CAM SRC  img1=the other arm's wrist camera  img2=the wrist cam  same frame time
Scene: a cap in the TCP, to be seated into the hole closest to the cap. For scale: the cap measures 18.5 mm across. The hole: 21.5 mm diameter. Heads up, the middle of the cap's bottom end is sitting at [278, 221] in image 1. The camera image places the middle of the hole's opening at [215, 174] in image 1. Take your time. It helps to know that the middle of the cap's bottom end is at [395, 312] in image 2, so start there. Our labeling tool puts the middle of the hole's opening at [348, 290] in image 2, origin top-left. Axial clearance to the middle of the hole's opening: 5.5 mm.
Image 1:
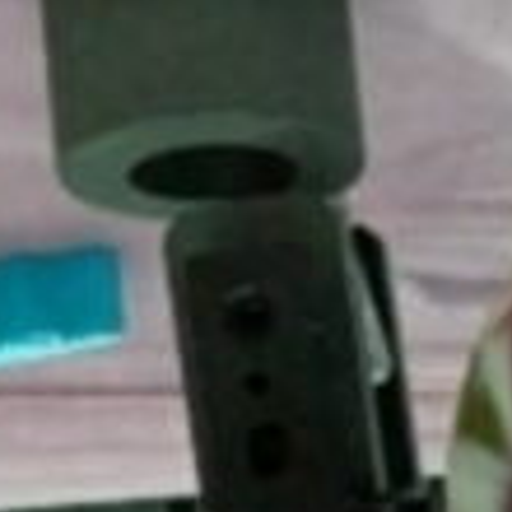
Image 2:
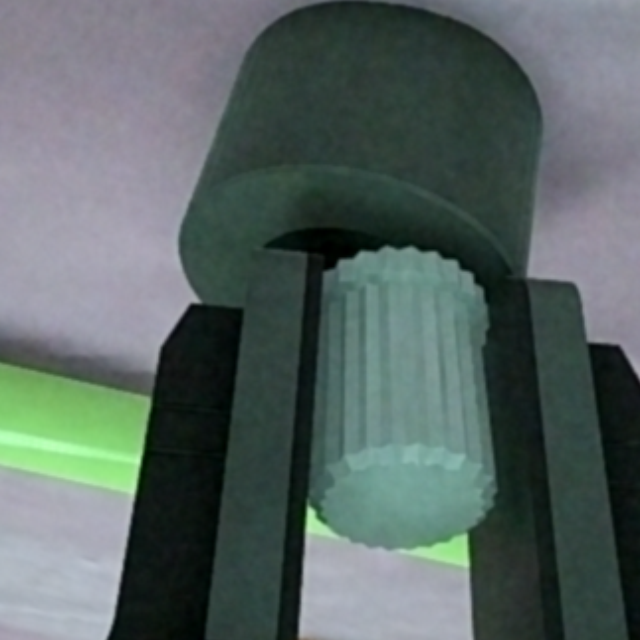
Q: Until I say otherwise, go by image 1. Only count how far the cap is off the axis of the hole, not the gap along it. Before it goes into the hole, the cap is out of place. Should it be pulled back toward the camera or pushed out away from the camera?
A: Pulled back

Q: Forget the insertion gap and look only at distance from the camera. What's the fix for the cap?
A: Move it toward the camera.

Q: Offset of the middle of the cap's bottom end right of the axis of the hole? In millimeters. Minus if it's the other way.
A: 7.3

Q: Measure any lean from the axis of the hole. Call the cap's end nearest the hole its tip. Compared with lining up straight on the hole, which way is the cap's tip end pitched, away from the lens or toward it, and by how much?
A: Toward the lens, 6.2°
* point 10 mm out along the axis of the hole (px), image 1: [222, 249]
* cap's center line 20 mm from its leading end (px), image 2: [401, 476]
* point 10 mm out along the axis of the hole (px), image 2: [329, 367]
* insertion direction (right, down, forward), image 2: [0.16, -0.81, 0.56]
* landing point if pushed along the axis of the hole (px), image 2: [404, 270]
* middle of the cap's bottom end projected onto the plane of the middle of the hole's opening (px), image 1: [273, 180]
